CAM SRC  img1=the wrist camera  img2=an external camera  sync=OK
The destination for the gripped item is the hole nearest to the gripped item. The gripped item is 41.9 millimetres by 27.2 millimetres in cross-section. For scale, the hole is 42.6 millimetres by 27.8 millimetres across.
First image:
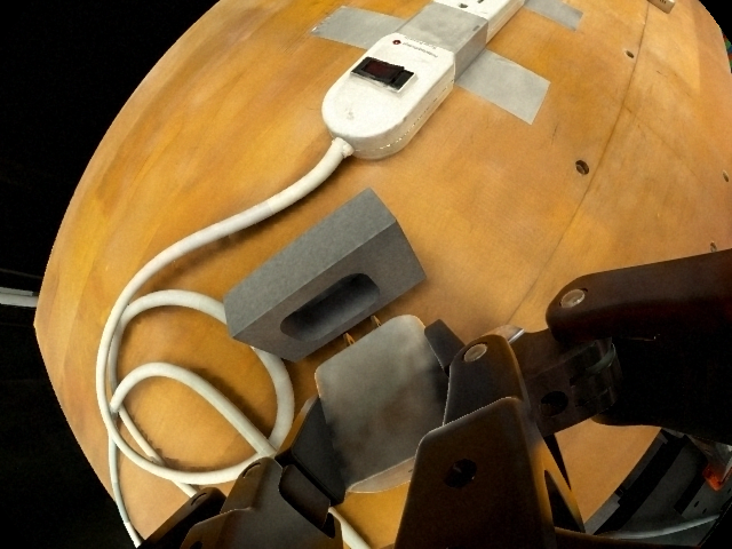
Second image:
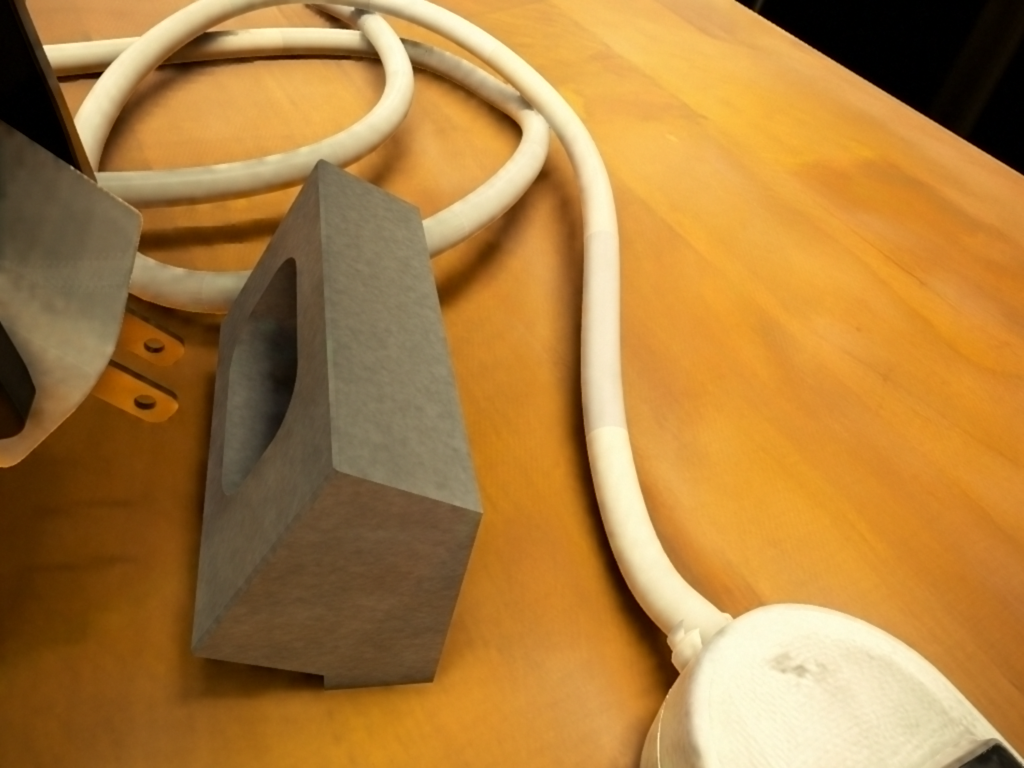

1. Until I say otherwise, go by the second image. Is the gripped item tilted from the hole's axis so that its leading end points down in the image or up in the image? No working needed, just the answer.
down

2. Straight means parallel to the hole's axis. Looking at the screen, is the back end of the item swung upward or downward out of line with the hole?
upward

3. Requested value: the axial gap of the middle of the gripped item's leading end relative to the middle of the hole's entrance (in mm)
12.9 mm

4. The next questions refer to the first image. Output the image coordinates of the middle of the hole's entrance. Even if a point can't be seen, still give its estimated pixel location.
(331, 311)

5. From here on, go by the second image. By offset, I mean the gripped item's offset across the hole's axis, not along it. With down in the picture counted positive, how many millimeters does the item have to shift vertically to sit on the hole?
-6.4 mm

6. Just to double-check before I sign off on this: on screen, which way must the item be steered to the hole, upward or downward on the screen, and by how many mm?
Upward, 6.4 mm

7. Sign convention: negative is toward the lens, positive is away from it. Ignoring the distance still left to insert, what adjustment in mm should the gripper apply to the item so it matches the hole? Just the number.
4.8

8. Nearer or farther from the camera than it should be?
nearer

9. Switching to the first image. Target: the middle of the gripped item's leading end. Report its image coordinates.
(360, 327)

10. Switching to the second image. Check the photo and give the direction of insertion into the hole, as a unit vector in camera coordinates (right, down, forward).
[0.79, 0.32, 0.52]

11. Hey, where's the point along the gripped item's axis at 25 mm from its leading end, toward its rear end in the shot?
(15, 297)

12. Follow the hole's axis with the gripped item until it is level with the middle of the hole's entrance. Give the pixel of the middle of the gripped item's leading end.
(254, 408)

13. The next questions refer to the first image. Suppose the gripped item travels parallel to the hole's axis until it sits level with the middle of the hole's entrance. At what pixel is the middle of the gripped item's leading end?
(348, 302)

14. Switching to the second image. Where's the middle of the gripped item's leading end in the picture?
(175, 383)

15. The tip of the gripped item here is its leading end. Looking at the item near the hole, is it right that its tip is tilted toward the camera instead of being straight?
No

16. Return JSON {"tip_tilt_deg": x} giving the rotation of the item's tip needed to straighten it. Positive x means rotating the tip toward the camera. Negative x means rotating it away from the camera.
{"tip_tilt_deg": 10}

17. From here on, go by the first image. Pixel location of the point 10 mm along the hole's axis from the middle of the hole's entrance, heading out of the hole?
(339, 330)

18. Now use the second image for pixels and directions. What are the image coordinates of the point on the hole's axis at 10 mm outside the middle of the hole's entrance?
(201, 349)

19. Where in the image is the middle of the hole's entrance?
(259, 369)

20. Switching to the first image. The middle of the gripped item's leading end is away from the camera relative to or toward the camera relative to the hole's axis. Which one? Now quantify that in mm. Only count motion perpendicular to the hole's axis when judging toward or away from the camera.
toward, 0.6 mm
